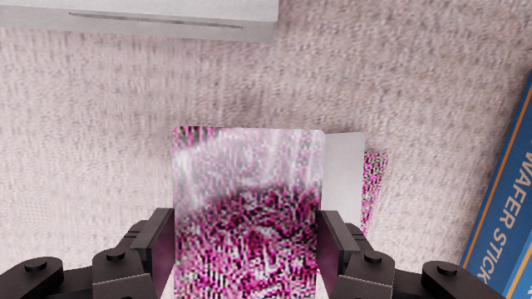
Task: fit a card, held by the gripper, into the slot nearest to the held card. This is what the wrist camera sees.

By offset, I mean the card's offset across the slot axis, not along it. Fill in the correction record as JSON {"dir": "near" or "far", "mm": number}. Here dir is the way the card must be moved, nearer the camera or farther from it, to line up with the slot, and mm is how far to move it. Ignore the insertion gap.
{"dir": "near", "mm": 3.3}
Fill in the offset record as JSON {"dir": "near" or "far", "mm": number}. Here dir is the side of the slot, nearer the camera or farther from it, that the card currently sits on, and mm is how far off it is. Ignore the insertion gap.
{"dir": "far", "mm": 3.3}
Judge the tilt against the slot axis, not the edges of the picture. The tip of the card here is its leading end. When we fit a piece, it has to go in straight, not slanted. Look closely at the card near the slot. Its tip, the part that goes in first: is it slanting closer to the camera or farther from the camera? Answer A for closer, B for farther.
A
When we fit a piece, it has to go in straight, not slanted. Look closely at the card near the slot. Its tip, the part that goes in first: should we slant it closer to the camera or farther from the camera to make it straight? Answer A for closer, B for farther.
B
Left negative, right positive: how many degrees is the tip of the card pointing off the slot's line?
-3°
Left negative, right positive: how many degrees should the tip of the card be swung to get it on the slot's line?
3°
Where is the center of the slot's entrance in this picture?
(158, 20)
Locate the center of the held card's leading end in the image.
(249, 127)
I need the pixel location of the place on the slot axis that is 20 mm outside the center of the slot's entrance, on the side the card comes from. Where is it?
(154, 77)
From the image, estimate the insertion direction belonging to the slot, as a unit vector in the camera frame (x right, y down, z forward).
[0.05, -1.00, 0.02]
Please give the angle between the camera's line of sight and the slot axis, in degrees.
72
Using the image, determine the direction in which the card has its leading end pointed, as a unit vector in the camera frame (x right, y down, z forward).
[0.03, -0.98, -0.20]
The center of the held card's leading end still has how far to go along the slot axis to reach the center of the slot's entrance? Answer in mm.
35.0 mm
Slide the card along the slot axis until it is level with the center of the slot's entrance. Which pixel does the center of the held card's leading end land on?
(254, 34)
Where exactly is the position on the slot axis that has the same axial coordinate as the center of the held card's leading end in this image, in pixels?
(152, 120)
